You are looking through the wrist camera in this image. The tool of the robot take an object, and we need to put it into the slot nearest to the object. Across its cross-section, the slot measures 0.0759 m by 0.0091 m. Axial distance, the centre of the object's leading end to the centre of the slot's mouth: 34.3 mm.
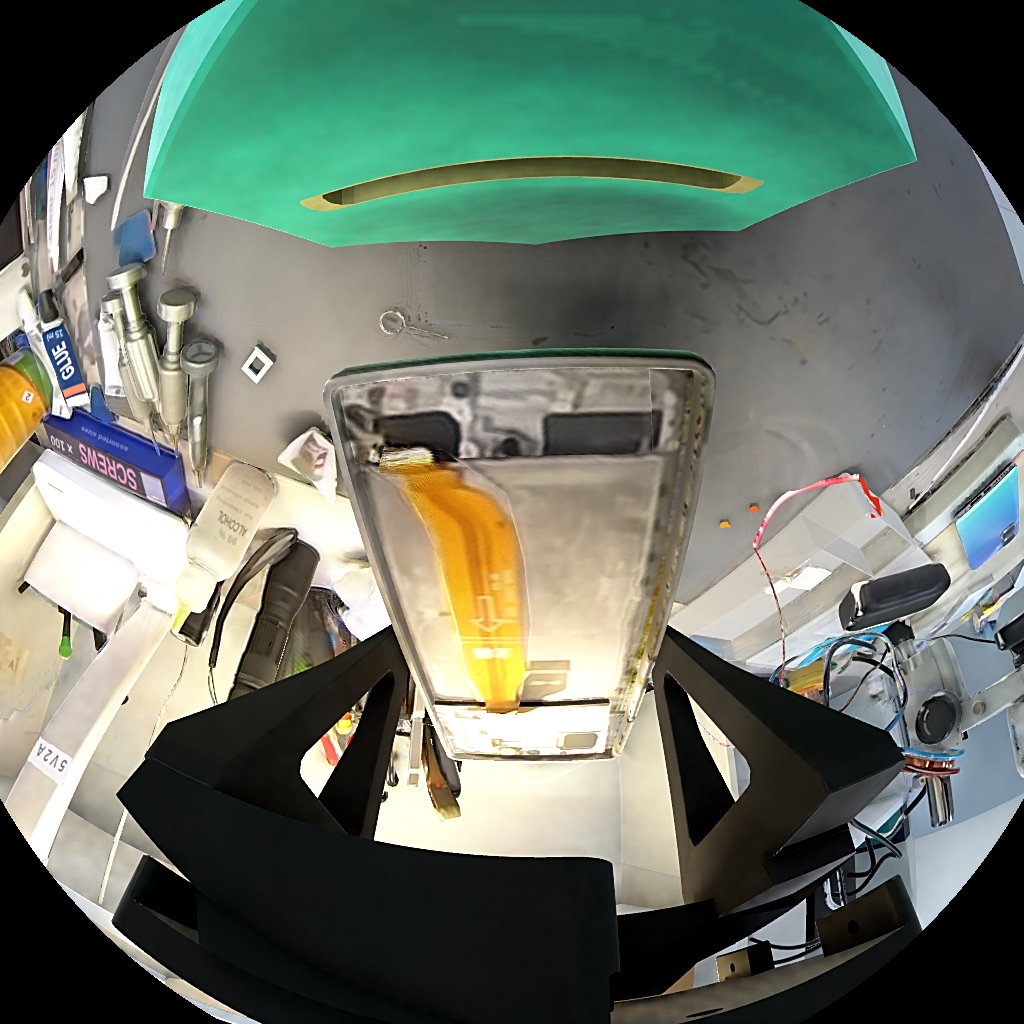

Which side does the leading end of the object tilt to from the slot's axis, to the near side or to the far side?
near side
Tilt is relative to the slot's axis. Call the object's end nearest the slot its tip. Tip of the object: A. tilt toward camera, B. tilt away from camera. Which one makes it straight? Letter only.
B
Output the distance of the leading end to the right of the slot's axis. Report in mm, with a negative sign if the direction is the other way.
-5
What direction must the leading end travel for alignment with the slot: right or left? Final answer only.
right
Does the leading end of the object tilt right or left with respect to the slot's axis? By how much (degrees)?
0.1° left
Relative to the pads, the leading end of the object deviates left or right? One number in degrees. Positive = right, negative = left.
-1.4
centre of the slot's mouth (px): (529, 168)
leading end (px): (513, 349)
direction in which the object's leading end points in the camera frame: [-0.06, -0.83, -0.55]
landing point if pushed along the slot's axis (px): (503, 169)
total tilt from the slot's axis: 9.5°
